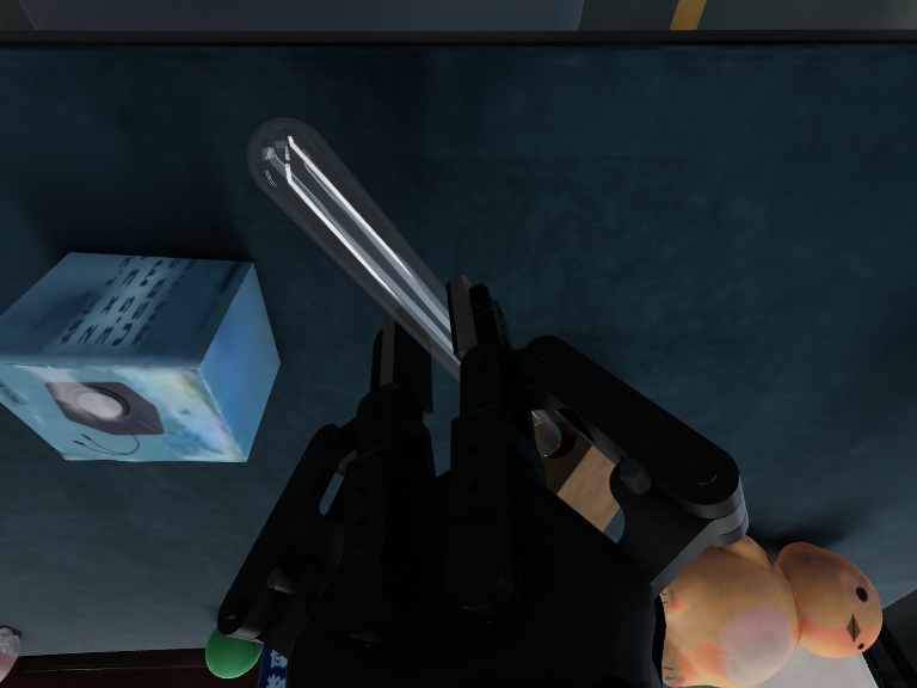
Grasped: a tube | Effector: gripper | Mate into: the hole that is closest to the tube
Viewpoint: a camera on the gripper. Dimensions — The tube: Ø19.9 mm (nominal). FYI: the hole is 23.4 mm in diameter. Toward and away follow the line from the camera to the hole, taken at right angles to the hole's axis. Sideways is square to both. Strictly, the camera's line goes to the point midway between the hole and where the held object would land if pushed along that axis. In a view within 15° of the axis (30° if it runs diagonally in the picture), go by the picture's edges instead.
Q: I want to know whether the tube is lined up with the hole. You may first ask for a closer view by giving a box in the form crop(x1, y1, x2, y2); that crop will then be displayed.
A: crop(490, 400, 610, 520)
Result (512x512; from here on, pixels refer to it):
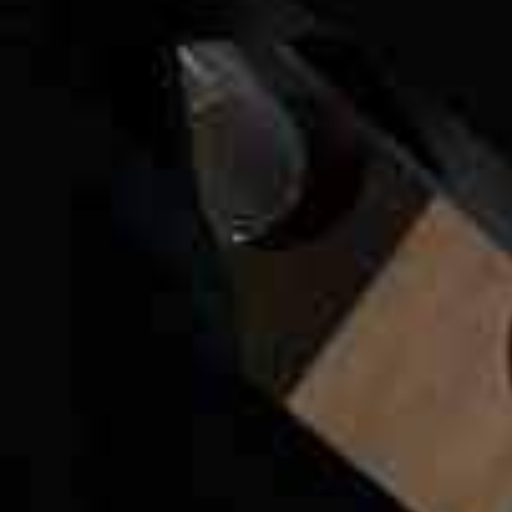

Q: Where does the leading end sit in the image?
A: [230, 168]

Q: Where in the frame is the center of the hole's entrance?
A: [287, 170]

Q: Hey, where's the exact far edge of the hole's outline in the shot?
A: [241, 117]

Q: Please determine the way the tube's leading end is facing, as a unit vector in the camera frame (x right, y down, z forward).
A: [0.46, 0.51, 0.73]

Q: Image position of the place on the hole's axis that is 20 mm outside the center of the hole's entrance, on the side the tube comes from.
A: [223, 93]

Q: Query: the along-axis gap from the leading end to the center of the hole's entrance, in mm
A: 14.2 mm

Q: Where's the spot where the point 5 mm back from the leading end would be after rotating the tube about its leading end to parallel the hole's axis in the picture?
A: [213, 148]

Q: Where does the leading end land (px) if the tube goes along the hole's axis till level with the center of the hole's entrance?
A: [276, 221]

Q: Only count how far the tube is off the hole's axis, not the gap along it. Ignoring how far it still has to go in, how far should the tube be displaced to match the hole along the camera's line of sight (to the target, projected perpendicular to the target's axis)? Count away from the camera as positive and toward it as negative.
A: +5.1 mm

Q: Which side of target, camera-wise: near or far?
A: Near.

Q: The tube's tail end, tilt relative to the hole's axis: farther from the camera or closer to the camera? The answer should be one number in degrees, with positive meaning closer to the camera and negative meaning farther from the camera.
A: 10

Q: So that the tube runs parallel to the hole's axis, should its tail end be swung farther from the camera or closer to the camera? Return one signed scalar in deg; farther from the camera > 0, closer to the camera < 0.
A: 10
